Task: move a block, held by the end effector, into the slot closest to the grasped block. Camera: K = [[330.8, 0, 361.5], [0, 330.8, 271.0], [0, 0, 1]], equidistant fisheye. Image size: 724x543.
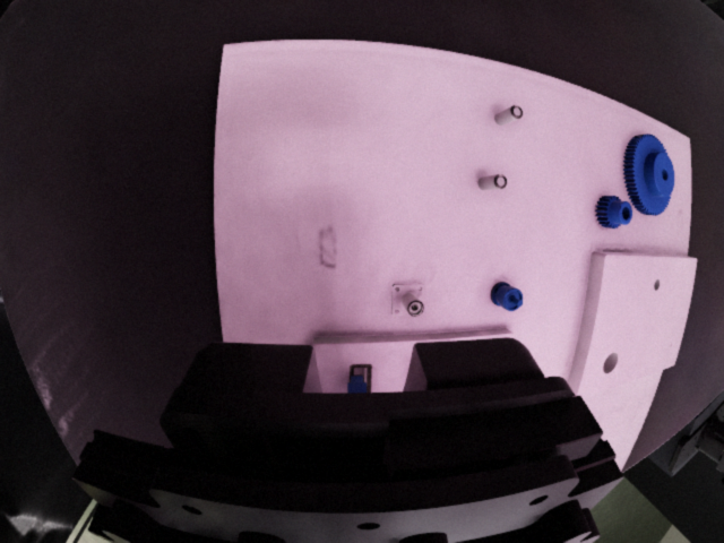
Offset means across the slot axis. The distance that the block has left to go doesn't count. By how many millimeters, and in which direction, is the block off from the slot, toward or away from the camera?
2.1 mm away from the camera

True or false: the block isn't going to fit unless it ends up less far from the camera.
True

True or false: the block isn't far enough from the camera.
False

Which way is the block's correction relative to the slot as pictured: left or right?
Right
